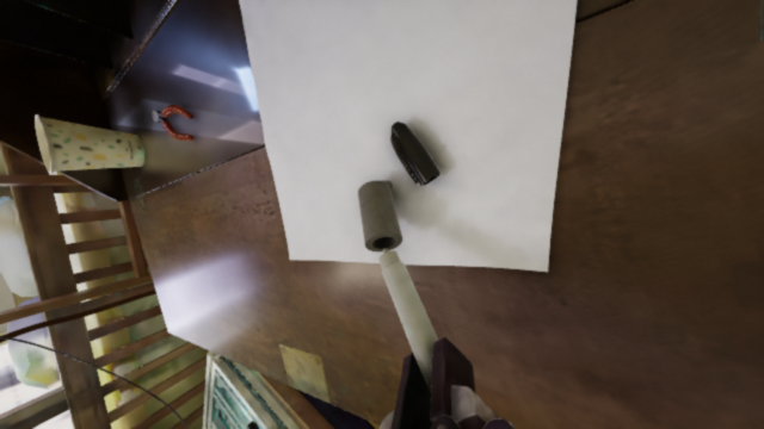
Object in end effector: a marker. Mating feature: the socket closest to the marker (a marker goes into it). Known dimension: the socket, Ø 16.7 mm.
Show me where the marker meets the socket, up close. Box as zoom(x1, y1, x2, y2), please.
zoom(330, 220, 460, 350)
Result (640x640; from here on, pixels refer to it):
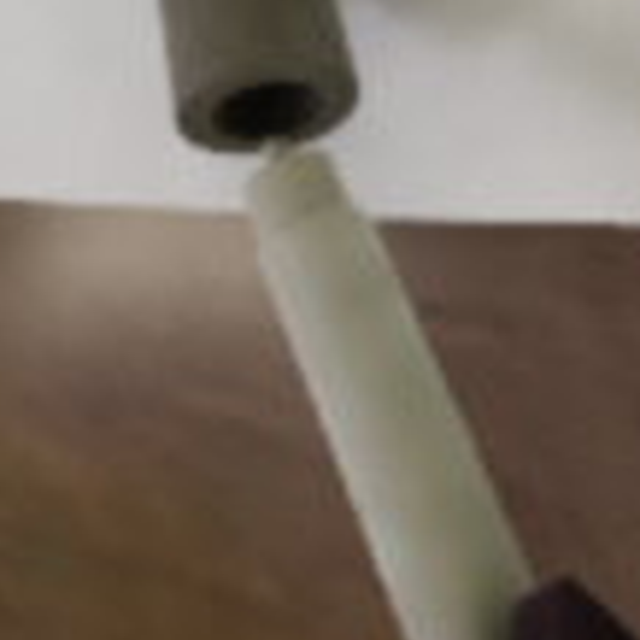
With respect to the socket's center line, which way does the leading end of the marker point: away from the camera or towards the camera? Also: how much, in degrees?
away, 0.9 degrees
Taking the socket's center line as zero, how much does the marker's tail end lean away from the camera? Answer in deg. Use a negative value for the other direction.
-0.9
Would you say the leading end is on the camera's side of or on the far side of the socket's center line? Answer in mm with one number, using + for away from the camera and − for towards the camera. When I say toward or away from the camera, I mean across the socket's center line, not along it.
2.3
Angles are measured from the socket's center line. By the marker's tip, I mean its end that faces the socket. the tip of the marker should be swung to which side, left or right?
right
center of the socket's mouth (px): x=268, y=111
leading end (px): x=272, y=138
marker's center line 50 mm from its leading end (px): x=417, y=487
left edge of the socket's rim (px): x=211, y=122
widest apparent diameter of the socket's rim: 116 px
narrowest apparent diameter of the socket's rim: 55 px
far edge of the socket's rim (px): x=273, y=137
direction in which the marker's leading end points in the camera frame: [-0.34, -0.75, 0.57]
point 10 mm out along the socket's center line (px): x=280, y=174
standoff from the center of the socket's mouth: 3.2 mm
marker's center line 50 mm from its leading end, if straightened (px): x=344, y=511
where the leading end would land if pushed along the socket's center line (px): x=268, y=119
